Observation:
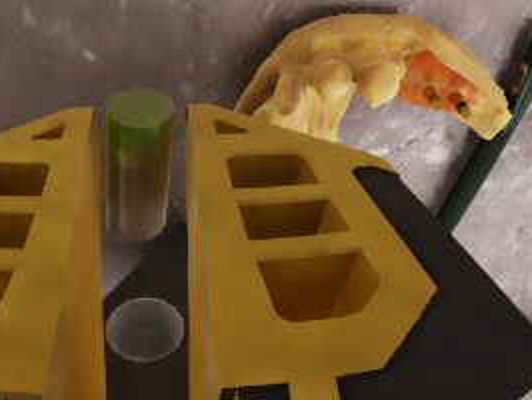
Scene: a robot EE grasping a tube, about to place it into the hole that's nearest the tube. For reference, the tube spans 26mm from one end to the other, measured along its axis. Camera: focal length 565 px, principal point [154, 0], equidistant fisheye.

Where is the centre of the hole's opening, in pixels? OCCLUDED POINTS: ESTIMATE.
[144, 328]
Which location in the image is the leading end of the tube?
[135, 220]
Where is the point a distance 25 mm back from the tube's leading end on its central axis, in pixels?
[139, 114]
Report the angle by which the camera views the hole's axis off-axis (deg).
32°
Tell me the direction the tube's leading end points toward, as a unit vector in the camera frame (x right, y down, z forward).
[-0.04, 0.92, 0.39]
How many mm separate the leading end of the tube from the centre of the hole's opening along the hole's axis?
31.4 mm
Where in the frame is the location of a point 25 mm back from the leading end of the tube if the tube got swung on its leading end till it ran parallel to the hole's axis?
[138, 116]
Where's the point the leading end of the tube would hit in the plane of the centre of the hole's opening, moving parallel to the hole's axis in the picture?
[133, 311]
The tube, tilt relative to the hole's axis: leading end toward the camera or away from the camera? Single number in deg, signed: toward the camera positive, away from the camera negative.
1
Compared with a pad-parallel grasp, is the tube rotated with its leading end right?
no
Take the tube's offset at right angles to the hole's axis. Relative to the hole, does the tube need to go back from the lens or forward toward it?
Forward toward the lens, 4.8 mm.
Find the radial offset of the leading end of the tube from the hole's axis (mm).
5.5 mm
